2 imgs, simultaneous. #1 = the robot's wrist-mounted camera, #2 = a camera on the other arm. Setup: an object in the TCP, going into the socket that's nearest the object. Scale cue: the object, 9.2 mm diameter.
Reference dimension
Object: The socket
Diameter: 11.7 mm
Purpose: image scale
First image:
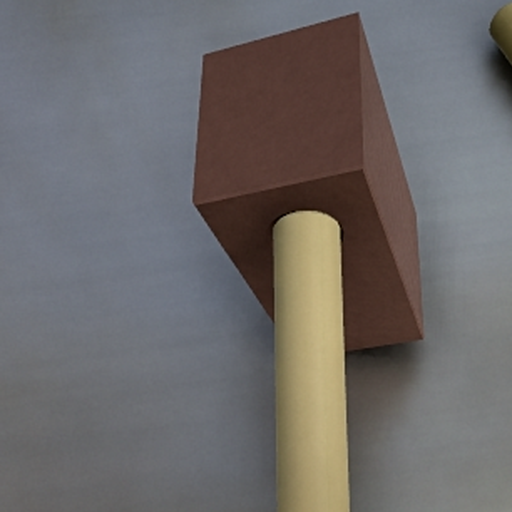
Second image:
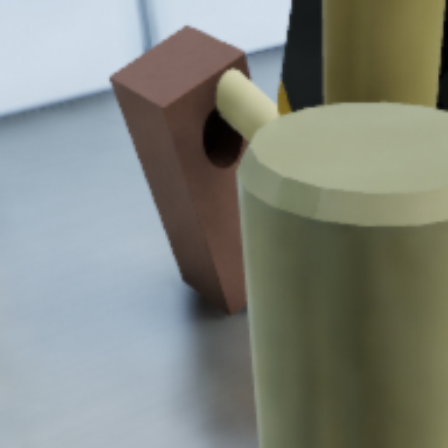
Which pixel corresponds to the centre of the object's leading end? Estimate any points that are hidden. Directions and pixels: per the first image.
(306, 225)
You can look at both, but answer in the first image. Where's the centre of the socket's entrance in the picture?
(304, 235)
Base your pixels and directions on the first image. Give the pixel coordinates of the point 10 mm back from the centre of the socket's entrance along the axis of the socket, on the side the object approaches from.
(304, 292)
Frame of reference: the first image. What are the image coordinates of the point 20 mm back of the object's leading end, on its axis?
(309, 364)
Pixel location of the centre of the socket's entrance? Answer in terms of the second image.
(222, 138)
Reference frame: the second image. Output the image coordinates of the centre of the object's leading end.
(230, 94)
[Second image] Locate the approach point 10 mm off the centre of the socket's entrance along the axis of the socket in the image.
(243, 149)
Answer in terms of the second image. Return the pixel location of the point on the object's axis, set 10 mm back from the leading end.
(253, 115)
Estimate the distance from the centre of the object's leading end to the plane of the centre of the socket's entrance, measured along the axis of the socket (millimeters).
5
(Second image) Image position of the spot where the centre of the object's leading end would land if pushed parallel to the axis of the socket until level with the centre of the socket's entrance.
(220, 88)
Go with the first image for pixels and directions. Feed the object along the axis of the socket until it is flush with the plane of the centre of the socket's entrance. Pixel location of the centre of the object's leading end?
(306, 196)
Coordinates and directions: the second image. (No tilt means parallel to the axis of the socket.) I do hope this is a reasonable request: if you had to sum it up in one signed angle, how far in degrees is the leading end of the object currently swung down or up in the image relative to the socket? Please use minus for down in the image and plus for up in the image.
+8°
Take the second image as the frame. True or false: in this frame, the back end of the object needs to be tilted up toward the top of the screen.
True
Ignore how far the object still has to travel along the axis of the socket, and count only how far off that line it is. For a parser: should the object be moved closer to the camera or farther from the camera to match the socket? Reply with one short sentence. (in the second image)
It should be moved farther from the camera.
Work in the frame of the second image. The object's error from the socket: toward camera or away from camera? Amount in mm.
Toward camera, 3 mm.
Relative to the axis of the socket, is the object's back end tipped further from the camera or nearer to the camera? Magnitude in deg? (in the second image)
5° further
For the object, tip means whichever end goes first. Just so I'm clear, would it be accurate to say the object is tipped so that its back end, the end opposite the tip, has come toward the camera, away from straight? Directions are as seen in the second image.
No
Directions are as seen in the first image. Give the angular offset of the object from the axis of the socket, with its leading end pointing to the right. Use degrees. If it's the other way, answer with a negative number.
-1
